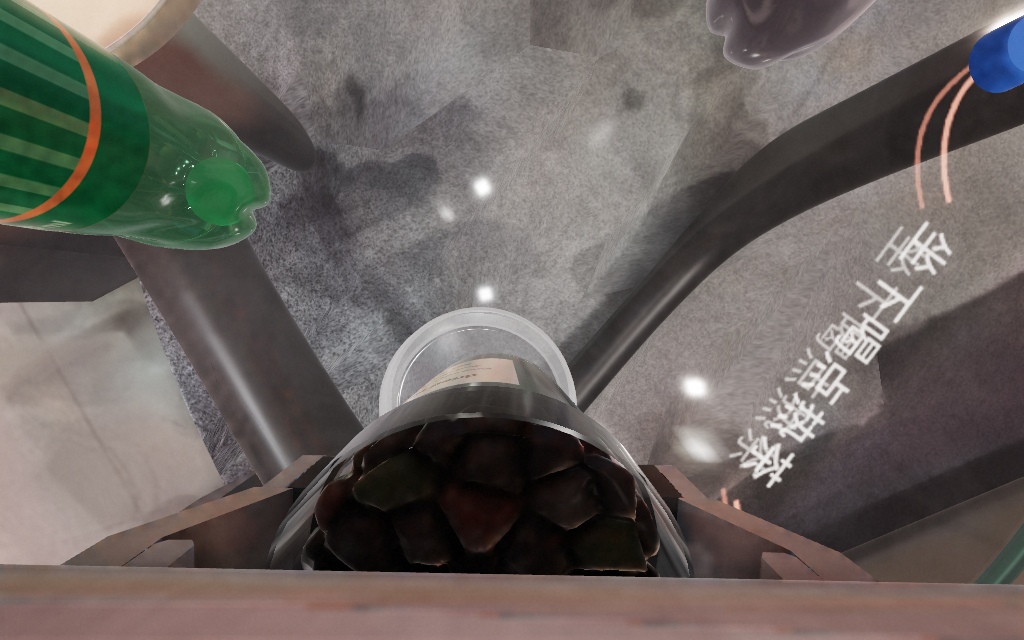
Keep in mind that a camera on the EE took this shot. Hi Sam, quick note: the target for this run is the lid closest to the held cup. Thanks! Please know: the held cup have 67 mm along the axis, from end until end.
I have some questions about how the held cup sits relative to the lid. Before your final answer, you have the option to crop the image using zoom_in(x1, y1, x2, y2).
zoom_in(320, 260, 680, 620)
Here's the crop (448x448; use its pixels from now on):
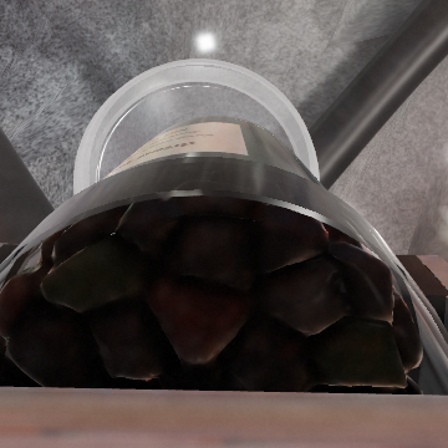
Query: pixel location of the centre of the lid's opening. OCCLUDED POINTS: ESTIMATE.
(196, 186)
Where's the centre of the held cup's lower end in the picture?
(216, 205)
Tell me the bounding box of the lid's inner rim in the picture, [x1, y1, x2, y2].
[88, 79, 302, 290]
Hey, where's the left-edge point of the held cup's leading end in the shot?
(124, 188)
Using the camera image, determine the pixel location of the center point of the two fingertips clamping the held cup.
(212, 280)
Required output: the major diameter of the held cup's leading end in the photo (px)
186
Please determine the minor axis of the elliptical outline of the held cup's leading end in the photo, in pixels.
175
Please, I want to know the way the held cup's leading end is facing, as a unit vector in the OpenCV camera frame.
[-0.02, -0.14, 0.99]
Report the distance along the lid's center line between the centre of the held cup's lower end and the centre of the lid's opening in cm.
0.29 cm
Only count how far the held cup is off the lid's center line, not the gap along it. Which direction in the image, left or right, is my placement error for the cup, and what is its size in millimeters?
Right, 6.5 mm
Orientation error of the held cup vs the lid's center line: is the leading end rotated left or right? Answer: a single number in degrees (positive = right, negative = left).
-2
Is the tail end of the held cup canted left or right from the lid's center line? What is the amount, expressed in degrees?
2° right
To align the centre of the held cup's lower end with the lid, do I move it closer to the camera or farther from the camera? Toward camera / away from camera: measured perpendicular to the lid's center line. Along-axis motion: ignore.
Closer
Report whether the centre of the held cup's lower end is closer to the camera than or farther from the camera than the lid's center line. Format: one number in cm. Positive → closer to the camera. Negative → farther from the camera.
-0.31
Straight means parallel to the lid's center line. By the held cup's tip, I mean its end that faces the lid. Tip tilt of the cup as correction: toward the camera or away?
As correction, the tip should be tilted 4° away from the camera.
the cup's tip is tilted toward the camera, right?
yes
